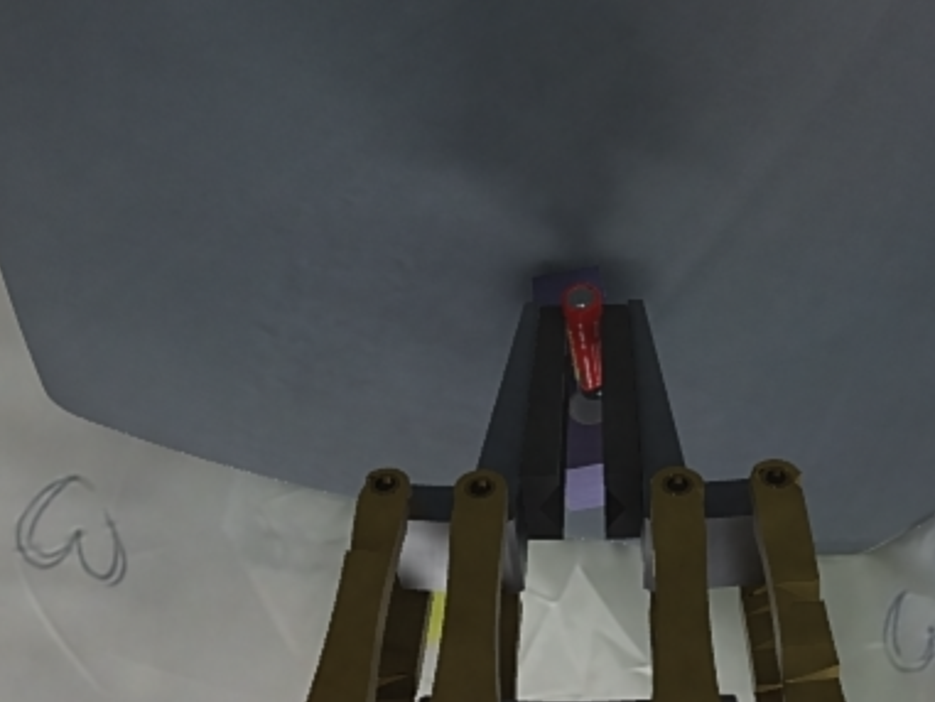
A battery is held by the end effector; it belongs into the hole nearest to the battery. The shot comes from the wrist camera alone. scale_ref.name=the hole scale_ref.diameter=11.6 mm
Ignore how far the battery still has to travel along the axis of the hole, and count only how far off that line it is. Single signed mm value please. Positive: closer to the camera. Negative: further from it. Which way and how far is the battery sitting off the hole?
-5.0
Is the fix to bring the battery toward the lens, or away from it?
Toward the lens, 5.0 mm.
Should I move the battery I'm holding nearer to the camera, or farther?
I should move it nearer.
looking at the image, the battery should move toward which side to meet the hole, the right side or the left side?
the left side
